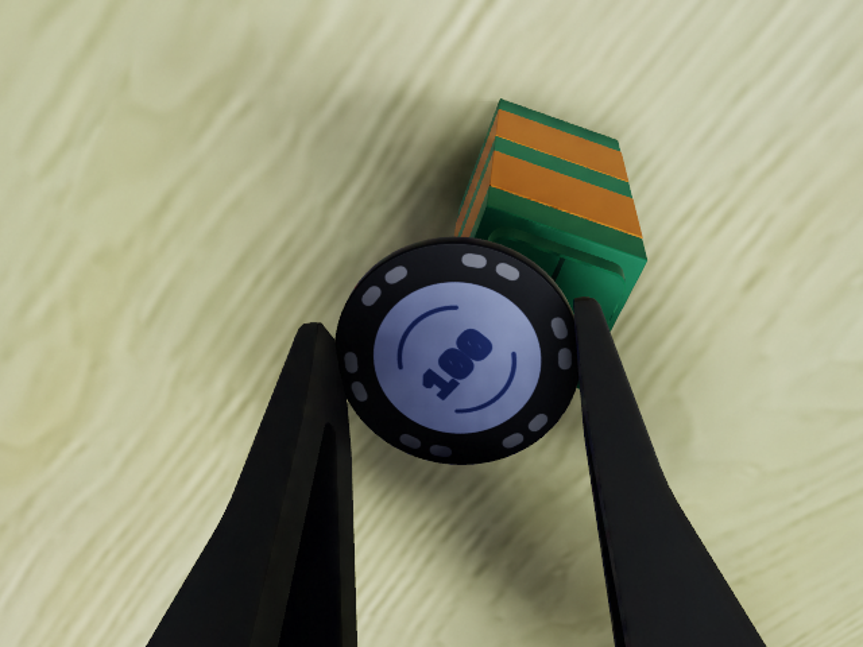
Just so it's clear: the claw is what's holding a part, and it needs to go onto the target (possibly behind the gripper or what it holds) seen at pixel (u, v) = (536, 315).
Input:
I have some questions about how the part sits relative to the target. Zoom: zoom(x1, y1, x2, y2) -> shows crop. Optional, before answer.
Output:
zoom(190, 80, 670, 560)
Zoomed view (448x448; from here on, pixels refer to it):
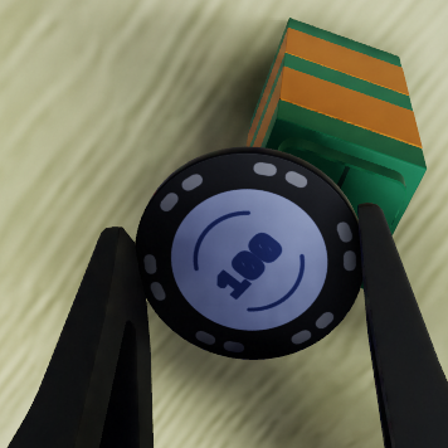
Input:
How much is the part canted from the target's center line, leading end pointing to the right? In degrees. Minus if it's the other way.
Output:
-0.4
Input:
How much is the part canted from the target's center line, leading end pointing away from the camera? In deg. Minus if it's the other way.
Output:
7.8
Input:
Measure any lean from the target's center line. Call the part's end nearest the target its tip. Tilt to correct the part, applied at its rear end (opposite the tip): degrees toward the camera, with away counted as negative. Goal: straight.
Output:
-7.8°
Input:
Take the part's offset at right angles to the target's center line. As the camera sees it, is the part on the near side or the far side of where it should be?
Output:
the near side
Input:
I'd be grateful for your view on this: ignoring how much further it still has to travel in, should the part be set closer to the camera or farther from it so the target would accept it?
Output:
farther
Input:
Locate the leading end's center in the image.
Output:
[249, 254]
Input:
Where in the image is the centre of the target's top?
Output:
[323, 220]
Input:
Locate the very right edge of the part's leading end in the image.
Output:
[363, 262]
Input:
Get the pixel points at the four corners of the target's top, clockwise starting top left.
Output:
[283, 142], [413, 186], [359, 291], [239, 251]
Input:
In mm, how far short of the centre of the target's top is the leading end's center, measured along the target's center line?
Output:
22 mm
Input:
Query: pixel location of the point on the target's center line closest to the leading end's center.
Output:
[323, 282]
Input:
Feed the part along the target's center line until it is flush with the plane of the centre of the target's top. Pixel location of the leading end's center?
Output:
[258, 195]
